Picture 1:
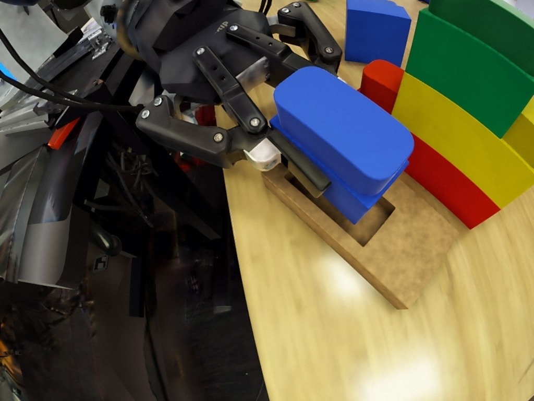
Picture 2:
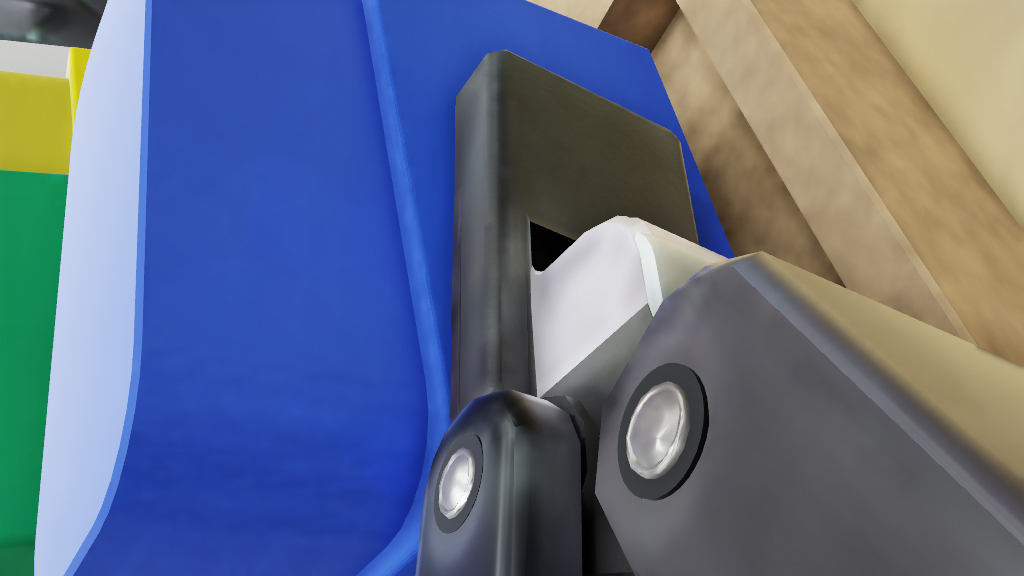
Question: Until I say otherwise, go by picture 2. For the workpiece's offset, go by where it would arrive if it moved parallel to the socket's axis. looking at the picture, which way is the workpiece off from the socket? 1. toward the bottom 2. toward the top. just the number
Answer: 1

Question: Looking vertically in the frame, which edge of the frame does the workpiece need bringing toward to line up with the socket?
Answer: The top edge

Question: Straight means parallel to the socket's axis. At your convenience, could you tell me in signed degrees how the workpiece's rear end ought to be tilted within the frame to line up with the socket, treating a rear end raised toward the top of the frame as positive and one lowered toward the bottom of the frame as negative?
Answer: -9°

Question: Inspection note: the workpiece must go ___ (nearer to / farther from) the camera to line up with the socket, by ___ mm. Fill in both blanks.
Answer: Farther from, 2.6 mm

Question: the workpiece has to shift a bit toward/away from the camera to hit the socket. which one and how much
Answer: away, 2.6 mm

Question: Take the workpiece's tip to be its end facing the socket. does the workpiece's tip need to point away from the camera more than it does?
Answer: no
